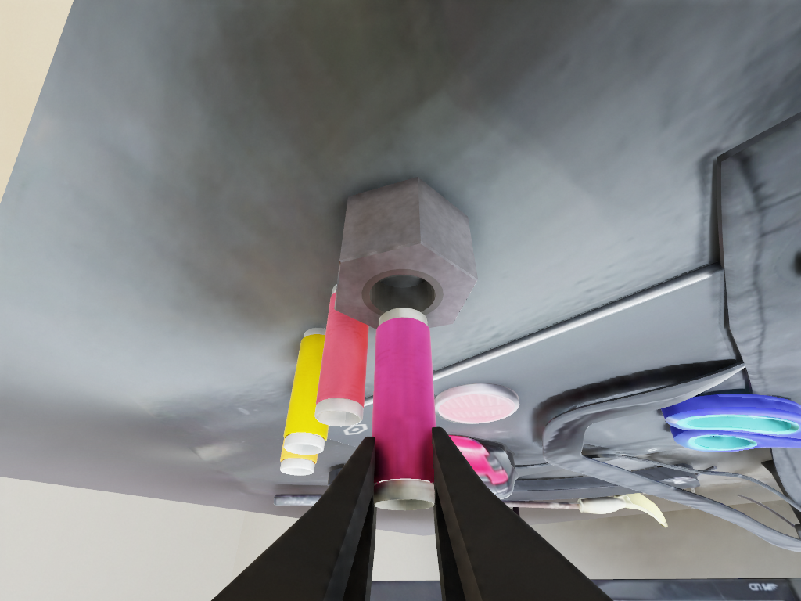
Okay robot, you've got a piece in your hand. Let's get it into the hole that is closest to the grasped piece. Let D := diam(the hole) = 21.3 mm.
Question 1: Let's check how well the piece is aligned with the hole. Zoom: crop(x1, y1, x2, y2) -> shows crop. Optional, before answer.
crop(240, 210, 560, 530)
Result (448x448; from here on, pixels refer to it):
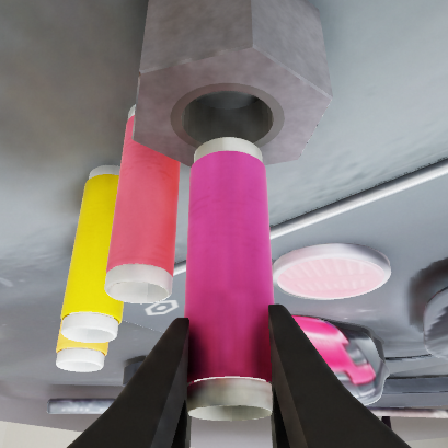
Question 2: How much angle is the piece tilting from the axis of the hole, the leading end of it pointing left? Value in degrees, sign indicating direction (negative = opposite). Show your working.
Leading end at (228, 156)
50 mm back along its center line: (230, 370)
If it were straight, that would be at (229, 370)
The difference has a component of 1.0 px right
At about 5.19 px/mm, that's 1.0 / 5.19 = 0.2 mm
Its back end leans asin(0.2 / 50) = 0° that way
Answer: 0
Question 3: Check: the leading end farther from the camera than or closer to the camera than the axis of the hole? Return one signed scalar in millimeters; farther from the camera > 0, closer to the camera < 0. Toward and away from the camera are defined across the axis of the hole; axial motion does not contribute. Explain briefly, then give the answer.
Leading end at (228, 156), hole at (227, 121)
Gap along the axis ≈ 0.9 mm
Pushed straight in, it lands at (228, 153)
Its miss has a component of 31.8 px farther from the camera
Scale that way ≈ 2.45 px/mm
Offset = 31.8 / 2.45 = 13.0 mm
Answer: +13.0
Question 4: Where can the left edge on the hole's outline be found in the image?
(181, 121)
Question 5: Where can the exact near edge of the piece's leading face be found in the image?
(227, 135)
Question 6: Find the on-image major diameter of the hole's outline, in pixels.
92
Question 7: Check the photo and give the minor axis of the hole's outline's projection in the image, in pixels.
57
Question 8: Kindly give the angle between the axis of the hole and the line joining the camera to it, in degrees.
52
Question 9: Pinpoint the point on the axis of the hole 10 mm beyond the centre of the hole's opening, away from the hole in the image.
(227, 157)
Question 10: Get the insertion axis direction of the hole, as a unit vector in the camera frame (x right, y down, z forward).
[0.00, -0.79, 0.61]
